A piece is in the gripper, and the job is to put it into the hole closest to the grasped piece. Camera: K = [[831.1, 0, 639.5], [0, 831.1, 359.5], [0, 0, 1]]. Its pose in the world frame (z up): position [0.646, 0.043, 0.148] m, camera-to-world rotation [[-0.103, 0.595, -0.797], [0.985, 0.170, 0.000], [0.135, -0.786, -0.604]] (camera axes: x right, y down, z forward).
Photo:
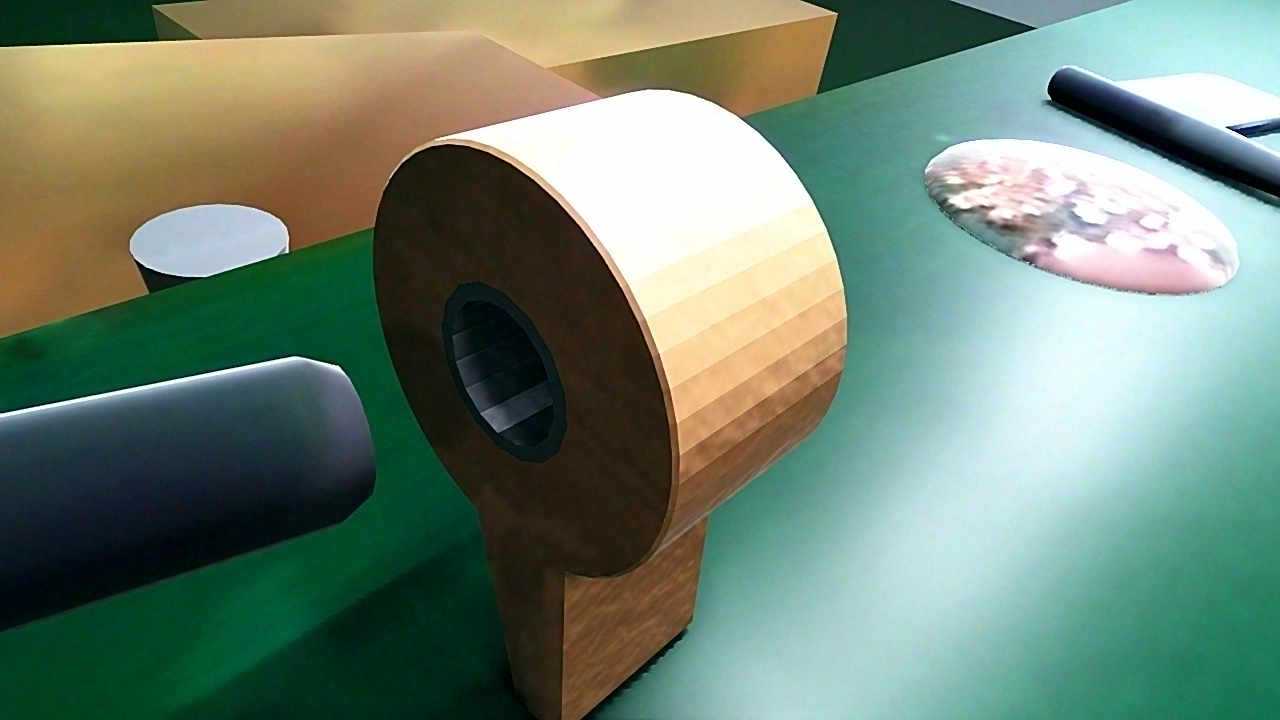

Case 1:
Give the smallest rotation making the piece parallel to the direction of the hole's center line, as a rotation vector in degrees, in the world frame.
[3, 4, 10]
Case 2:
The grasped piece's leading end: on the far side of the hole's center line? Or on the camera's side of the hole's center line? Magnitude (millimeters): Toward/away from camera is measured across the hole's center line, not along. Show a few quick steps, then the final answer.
Leading end at (348, 433), hole at (500, 374)
Gap along the axis ≈ 21.6 mm
Pushed straight in, it lands at (485, 369)
Its miss has a component of 11.1 px away from the camera
Scale that way ≈ 3.57 px/mm
Offset = 11.1 / 3.57 = 3.1 mm
Final answer: 3.1 mm to the far side
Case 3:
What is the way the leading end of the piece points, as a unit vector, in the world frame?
[-0.67, 0.73, -0.09]
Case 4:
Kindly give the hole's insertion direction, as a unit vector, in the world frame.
[-0.79, 0.61, 0.00]
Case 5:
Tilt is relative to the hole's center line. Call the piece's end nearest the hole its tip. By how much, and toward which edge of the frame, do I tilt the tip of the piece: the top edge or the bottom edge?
11° toward the top edge
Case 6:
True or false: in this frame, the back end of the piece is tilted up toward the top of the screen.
True
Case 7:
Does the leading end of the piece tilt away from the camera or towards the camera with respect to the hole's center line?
Towards
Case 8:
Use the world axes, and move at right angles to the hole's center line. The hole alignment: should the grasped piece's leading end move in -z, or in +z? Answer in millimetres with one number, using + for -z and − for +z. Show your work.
Move down in the image ≈ 1.7 mm, along [0.44, 0.57, -0.69]
Move away from the camera ≈ -3.1 mm, along [-0.42, -0.54, -0.72]
z: 1.7 × -0.69 + -3.1 × -0.72 = 1.1 mm
Final answer: -1.1
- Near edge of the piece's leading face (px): (370, 421)
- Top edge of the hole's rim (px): (465, 302)
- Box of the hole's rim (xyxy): [452, 300, 553, 446]
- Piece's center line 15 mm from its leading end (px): (219, 466)
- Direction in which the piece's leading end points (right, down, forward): [0.78, -0.20, 0.59]
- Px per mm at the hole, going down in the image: 7.2
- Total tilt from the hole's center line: 11°
